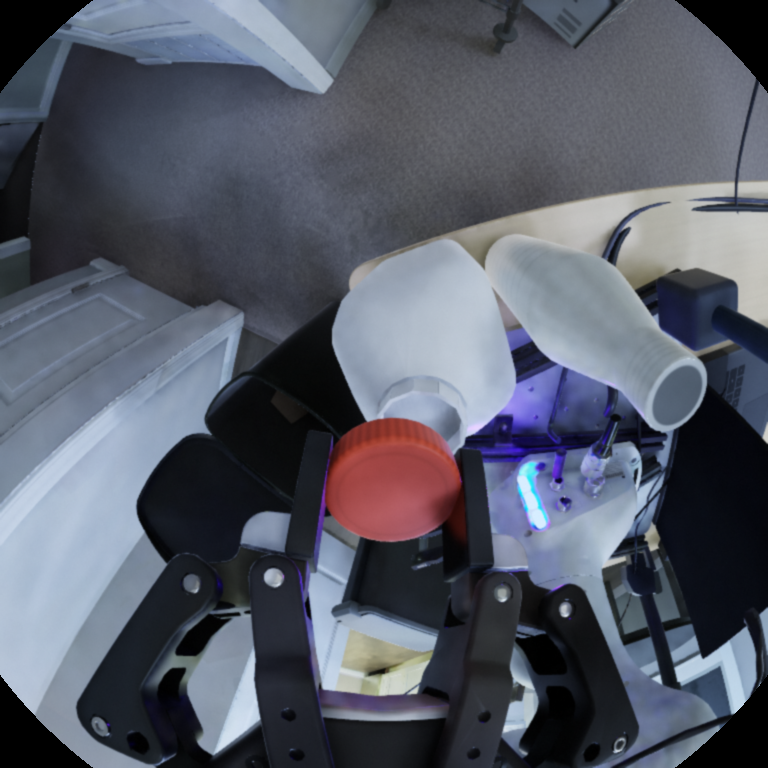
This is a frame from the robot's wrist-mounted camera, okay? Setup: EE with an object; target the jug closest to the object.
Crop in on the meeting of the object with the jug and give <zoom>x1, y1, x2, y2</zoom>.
<zoom>300, 320, 500, 520</zoom>
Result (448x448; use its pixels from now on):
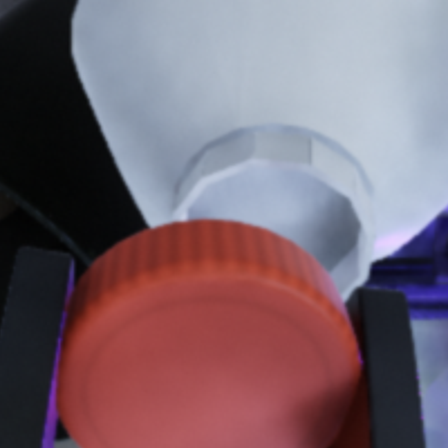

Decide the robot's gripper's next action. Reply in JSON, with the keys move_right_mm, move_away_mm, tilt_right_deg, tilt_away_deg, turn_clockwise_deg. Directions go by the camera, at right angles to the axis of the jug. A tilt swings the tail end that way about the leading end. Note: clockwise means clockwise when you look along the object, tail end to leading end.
{"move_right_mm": 8.3, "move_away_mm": -0.3, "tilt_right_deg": -9, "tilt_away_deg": 7, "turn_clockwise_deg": 0}

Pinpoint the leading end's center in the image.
[204, 339]

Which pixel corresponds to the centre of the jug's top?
[272, 249]

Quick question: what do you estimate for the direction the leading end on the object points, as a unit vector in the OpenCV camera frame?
[-0.02, -0.37, 0.93]

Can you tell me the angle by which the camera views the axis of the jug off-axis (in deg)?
36.5°

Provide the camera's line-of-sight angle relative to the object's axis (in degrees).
37.0°

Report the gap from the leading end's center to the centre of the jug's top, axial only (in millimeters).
22.7 mm

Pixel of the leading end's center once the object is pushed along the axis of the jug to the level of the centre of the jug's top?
[221, 244]

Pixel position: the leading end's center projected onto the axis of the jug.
[263, 345]
